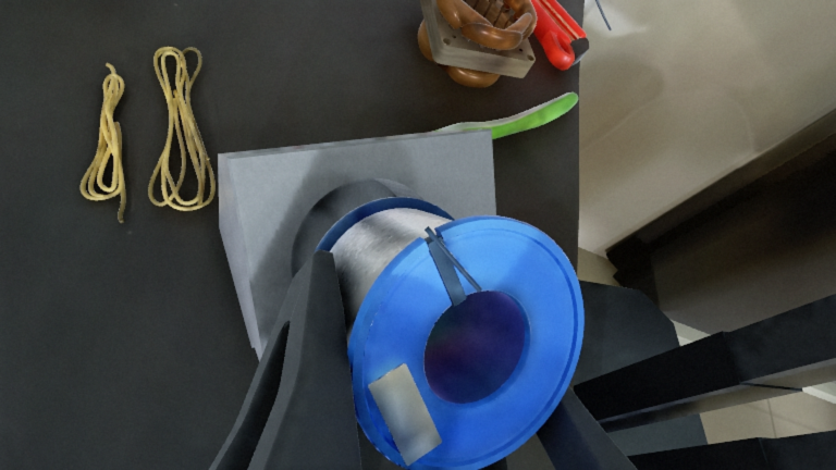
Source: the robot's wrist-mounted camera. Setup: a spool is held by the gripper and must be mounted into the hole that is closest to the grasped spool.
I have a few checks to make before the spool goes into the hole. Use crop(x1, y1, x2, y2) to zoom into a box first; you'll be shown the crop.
crop(230, 100, 550, 420)
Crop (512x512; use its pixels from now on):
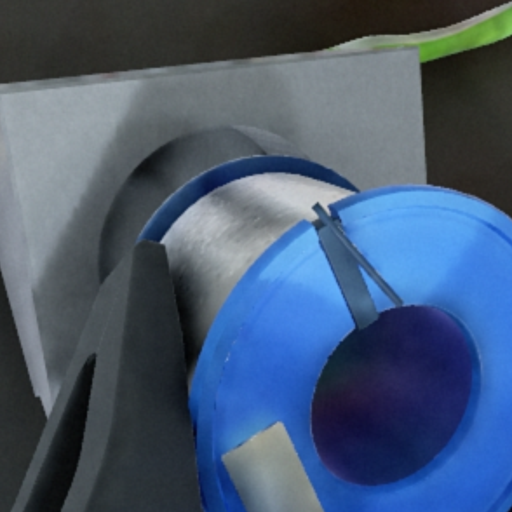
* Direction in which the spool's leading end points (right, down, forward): [-0.42, -0.18, 0.89]
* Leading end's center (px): (264, 299)
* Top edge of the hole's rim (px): (226, 125)
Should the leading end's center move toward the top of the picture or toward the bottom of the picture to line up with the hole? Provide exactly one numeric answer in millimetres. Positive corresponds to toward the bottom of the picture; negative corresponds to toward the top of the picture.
-2.0
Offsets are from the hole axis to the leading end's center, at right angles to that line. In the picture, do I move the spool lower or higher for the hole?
Move it higher in the picture.
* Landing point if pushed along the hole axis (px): (215, 266)
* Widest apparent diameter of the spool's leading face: 294 px
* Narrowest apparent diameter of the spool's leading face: 258 px
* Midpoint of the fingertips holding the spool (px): (285, 299)
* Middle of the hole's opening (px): (229, 254)
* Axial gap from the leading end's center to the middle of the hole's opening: 24.0 mm
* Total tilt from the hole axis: 1°
